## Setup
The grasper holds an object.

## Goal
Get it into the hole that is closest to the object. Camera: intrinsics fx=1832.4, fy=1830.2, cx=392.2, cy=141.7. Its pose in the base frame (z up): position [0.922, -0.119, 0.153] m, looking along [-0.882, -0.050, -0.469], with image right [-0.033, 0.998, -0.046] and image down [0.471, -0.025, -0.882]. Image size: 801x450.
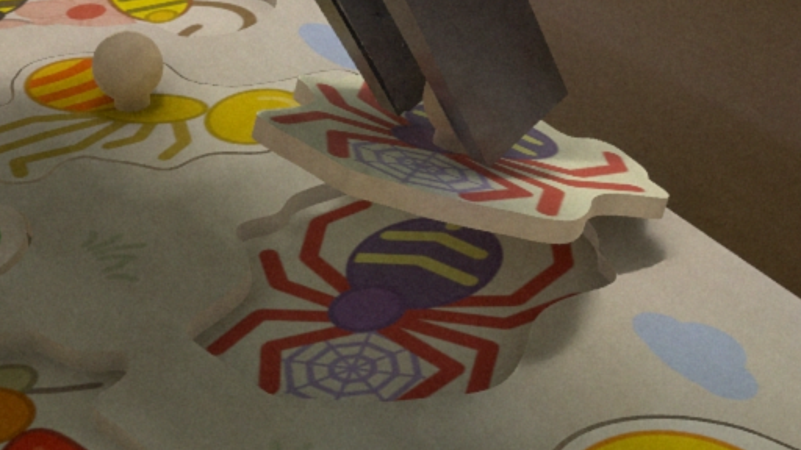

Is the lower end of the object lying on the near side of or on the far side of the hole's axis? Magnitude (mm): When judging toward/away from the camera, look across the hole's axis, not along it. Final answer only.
5.0 mm to the far side
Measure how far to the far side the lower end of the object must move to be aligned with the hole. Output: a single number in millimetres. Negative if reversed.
-5.0
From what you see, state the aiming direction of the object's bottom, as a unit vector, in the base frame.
[0.23, -0.28, -0.93]
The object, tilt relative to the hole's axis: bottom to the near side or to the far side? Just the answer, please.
Near side
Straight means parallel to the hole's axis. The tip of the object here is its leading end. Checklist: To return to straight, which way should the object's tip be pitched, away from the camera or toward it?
The tip should be pitched 13° away from the camera.
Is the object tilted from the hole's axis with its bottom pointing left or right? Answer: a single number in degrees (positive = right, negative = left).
-17
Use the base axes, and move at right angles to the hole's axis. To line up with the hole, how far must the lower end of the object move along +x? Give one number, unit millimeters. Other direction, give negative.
5.3
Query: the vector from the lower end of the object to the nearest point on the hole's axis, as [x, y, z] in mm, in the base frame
[5.3, -8.8, 0.0]
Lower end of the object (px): (460, 164)
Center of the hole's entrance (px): (404, 277)
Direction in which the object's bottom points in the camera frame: [-0.25, 0.94, 0.25]
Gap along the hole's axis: 16.1 mm
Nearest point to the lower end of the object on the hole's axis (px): (399, 183)
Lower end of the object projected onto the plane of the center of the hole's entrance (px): (463, 257)
